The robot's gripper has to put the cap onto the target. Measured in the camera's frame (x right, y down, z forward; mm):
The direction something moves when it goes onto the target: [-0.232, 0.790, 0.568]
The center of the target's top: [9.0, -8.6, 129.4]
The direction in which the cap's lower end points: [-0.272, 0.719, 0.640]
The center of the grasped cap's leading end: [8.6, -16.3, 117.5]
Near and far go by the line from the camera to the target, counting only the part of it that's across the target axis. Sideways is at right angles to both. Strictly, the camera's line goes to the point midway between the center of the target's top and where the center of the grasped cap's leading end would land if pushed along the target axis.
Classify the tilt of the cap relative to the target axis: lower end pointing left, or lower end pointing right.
left

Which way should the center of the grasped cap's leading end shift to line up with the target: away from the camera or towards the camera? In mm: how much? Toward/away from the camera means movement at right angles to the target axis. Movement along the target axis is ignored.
away, 6 mm

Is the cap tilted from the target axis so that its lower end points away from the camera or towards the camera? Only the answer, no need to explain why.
away

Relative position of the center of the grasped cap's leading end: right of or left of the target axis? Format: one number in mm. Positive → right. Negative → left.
-2
